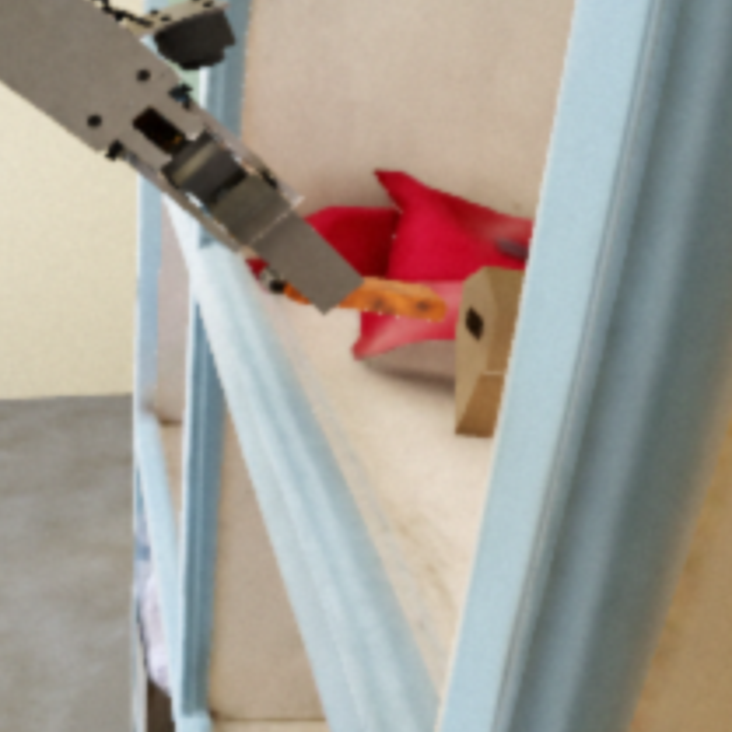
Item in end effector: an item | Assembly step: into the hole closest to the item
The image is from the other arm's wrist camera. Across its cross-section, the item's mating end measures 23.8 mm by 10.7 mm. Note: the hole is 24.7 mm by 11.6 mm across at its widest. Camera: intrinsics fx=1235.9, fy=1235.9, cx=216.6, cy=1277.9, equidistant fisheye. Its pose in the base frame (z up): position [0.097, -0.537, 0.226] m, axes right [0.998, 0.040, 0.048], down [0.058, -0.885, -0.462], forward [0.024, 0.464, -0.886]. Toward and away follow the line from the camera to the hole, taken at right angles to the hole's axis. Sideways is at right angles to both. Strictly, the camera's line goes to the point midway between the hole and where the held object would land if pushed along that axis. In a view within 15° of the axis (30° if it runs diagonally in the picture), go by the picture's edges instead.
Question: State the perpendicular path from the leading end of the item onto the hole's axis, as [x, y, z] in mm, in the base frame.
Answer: [1.5, -10.2, -4.4]
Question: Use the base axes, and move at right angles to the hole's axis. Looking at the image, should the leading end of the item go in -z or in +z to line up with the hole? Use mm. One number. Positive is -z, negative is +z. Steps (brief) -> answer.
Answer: Move down in the image ≈ 7.2 mm, along [0.04, -0.29, -0.96]
Move away from the camera ≈ -8.5 mm, along [-0.14, 0.95, -0.30]
z: 7.2 × -0.96 + -8.5 × -0.3 = -4.4 mm
Answer: 4.4
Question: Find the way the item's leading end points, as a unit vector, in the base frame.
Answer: [0.92, 0.36, -0.13]
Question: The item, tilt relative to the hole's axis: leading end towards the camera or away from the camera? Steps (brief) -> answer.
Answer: If it were straight, the item would be seen about 74° from end-on
It's seen about 60° from end-on
Its back end leans 74 - 60 = 14° towards the camera, so its leading end points away from the camera
Answer: away
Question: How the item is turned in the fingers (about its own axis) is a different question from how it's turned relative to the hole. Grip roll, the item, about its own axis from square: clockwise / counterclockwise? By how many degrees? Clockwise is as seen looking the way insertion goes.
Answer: Hard to tell from this view: probably between 16° clockwise and 16° counterclockwise. I'd look again from closer, or from another side.
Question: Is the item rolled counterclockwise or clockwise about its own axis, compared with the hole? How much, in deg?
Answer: Can't tell exactly from this view: probably between 15° clockwise and 18° counterclockwise. I'd look again from closer, or from another side.
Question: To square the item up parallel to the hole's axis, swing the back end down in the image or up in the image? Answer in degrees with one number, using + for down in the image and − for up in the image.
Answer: 4
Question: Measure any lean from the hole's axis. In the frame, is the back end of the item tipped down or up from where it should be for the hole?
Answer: up
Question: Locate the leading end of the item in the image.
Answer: (434, 304)
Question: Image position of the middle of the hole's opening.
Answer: (474, 323)
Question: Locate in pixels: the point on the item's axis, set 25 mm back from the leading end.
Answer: (382, 296)
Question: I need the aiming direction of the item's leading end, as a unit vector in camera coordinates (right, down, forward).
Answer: [0.93, -0.20, 0.30]
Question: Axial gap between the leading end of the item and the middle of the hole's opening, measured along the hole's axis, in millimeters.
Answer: 15.8 mm
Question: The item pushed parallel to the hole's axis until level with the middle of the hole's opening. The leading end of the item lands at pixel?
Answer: (469, 307)
